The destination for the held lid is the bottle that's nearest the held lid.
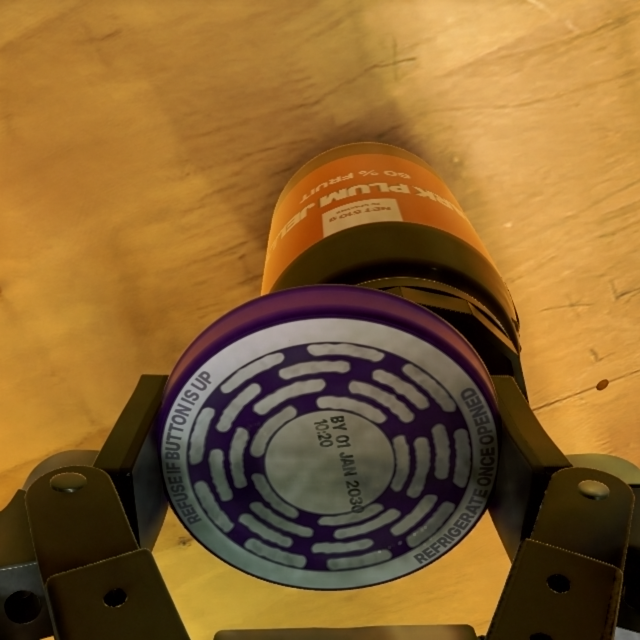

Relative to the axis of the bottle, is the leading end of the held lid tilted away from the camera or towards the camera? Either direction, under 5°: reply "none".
none
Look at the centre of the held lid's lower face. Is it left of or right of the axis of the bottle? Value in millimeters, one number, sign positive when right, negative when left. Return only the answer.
-16
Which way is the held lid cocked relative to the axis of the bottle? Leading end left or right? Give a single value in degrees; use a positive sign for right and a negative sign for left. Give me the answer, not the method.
0.6
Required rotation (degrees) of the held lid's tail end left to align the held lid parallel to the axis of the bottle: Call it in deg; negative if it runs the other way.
-0.6
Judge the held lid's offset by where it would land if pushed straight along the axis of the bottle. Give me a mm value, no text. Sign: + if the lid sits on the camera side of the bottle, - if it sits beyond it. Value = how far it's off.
12
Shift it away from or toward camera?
Away
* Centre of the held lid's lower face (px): (329, 437)
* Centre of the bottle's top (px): (400, 416)
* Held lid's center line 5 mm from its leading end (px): (329, 453)
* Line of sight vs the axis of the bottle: 35.1°
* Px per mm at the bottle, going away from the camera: 3.6
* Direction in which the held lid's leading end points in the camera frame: [0.00, -0.45, 0.89]
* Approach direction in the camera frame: [-0.01, -0.45, 0.89]
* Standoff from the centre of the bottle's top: 22 mm
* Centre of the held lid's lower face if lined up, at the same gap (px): (412, 477)
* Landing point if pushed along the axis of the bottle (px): (327, 380)
